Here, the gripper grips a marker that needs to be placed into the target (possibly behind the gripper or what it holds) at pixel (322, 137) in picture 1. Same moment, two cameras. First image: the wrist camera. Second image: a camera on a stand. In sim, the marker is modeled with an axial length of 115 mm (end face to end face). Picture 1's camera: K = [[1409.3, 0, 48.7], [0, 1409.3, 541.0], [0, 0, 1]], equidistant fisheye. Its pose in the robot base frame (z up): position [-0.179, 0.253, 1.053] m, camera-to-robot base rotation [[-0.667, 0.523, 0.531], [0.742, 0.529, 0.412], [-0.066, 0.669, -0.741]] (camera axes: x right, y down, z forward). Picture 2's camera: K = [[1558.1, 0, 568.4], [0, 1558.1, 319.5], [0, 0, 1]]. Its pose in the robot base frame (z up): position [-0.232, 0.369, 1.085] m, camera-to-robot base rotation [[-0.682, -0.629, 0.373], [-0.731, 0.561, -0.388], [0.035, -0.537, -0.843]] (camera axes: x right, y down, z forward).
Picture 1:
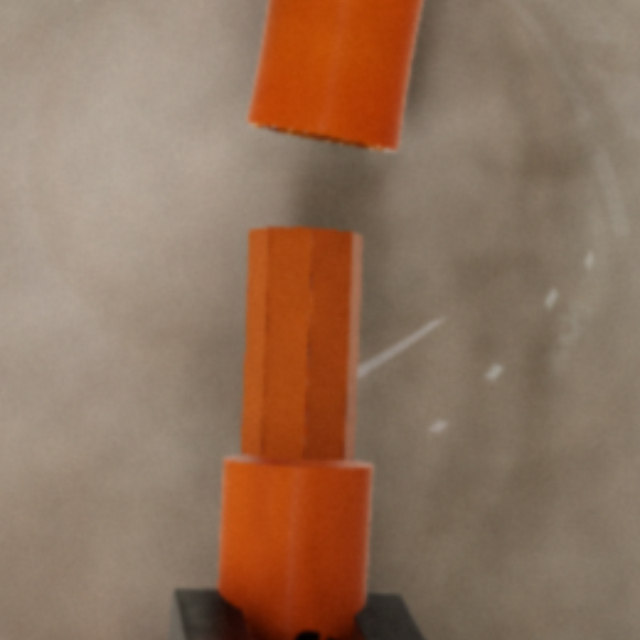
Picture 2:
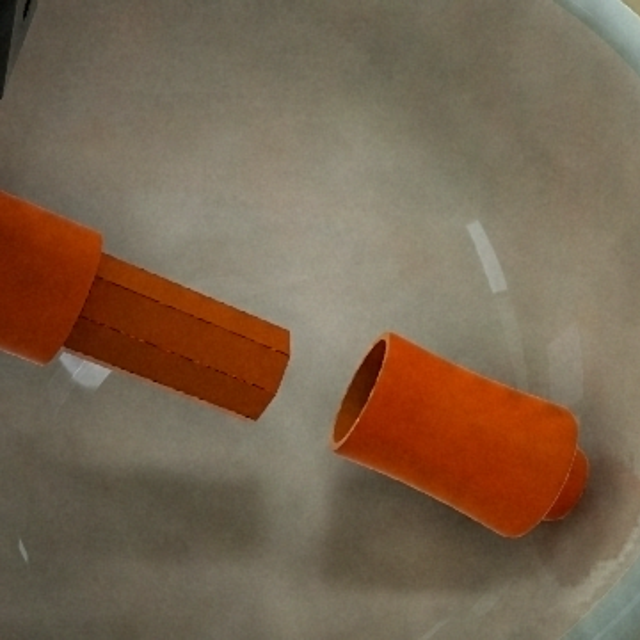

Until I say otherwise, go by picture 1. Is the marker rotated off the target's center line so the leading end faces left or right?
left
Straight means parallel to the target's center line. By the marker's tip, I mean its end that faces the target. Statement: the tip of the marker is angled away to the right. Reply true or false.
false
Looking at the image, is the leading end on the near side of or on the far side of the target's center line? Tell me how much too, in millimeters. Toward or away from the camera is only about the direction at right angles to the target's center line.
far side, 5 mm
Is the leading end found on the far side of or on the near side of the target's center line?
far side
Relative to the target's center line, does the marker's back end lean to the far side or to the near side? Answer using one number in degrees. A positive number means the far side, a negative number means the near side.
-7
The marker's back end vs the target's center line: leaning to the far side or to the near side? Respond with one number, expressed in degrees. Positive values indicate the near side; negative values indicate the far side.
7
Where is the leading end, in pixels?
(306, 232)
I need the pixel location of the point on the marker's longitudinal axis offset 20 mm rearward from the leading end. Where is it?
(300, 401)
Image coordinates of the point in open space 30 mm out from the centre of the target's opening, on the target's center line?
(276, 393)
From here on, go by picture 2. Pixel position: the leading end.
(266, 375)
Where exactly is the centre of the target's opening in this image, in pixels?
(359, 390)
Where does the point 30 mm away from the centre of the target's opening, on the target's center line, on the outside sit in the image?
(145, 292)
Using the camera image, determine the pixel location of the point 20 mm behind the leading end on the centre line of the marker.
(123, 318)
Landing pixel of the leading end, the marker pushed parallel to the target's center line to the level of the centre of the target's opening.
(343, 411)
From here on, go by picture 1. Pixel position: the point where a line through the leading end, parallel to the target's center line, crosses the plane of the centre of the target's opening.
(322, 139)
